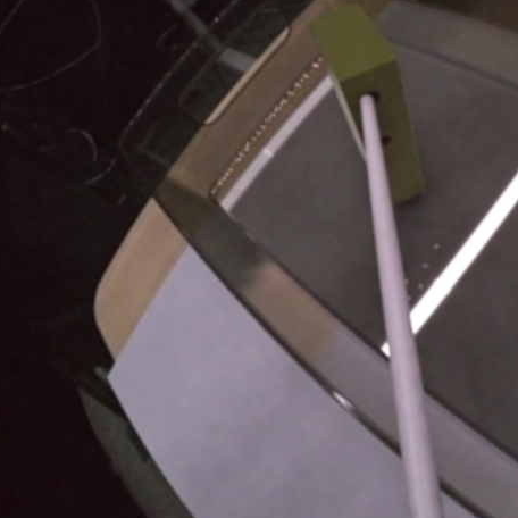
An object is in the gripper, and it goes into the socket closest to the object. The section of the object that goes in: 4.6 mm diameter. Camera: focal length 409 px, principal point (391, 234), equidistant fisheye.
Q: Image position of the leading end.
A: (366, 98)
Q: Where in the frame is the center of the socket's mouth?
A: (371, 99)
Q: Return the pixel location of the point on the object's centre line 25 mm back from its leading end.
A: (374, 153)
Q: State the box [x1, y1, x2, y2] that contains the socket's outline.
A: [361, 91, 380, 106]
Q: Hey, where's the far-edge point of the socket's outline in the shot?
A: (374, 105)
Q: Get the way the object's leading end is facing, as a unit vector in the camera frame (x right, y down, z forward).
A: [-0.13, -0.83, 0.55]
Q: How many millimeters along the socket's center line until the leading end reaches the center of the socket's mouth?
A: 1.5 mm
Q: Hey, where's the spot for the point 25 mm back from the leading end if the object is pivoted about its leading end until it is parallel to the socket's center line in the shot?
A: (397, 154)
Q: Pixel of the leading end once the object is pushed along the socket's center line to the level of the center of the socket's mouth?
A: (365, 95)
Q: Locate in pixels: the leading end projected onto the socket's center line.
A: (372, 102)
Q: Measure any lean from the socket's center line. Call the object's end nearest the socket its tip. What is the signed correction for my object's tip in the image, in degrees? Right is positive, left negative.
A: -12°
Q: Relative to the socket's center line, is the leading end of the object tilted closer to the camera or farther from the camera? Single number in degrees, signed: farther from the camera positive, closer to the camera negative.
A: +10
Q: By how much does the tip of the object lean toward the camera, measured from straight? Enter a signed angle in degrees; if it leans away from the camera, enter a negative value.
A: -10°
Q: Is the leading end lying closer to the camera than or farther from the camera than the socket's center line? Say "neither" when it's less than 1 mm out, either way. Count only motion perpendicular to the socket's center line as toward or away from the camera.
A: Closer
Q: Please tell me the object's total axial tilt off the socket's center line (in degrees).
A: 16
